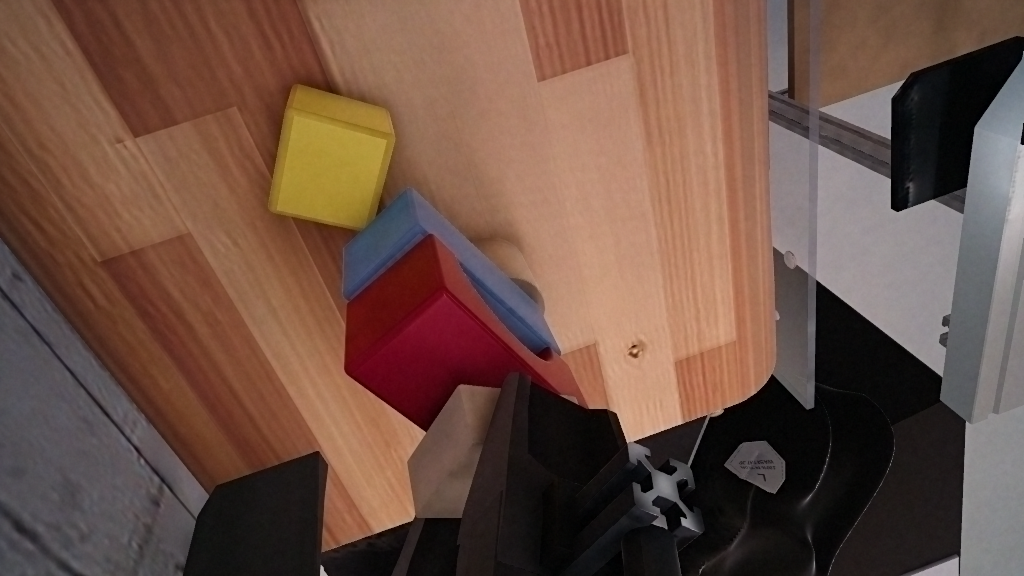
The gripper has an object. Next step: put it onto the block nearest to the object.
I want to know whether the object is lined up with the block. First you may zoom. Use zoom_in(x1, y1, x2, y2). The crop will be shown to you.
zoom_in(230, 116, 690, 576)
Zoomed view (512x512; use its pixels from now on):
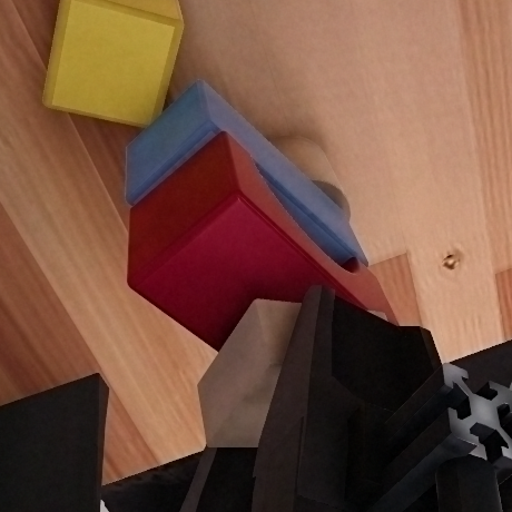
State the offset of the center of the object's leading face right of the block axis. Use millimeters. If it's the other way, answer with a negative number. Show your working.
Leading end at [290, 347], block at [282, 323]
Gap along the axis ≈ 6.0 mm
Pushed straight on, it lands at [285, 328]
Its miss has a component of 1.0 px right
Scale that way ≈ 4.82 px/mm
Offset = 1.0 / 4.82 = 0.2 mm
Answer: 0.2
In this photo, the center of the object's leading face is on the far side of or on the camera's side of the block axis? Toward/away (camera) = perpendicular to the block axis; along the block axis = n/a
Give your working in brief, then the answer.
Leading end at [290, 347], block at [282, 323]
Gap along the axis ≈ 6.0 mm
Pushed straight on, it lands at [285, 328]
Its miss has a component of 5.6 px away from the camera
Scale that way ≈ 3.61 px/mm
Offset = 5.6 / 3.61 = 1.6 mm
Answer: Far side
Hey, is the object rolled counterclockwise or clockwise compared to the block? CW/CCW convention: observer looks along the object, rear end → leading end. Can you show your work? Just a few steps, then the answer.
Across its leading end, its midline runs from [223, 343] to [351, 351]
Matched to the block, that would run from [245, 323] to [329, 369]
So it's rolled about 27° counterclockwise
Answer: Counterclockwise
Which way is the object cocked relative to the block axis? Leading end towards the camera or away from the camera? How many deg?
15° towards
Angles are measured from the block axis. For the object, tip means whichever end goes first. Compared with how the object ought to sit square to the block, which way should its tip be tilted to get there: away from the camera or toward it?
Away from the camera
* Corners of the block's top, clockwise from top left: [124, 287], [239, 191], [414, 353], [315, 426]
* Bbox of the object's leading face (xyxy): [195, 297, 386, 388]
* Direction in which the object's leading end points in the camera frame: [-0.26, -0.70, 0.67]
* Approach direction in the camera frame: [-0.22, -0.49, 0.84]
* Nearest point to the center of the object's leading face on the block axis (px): [287, 342]
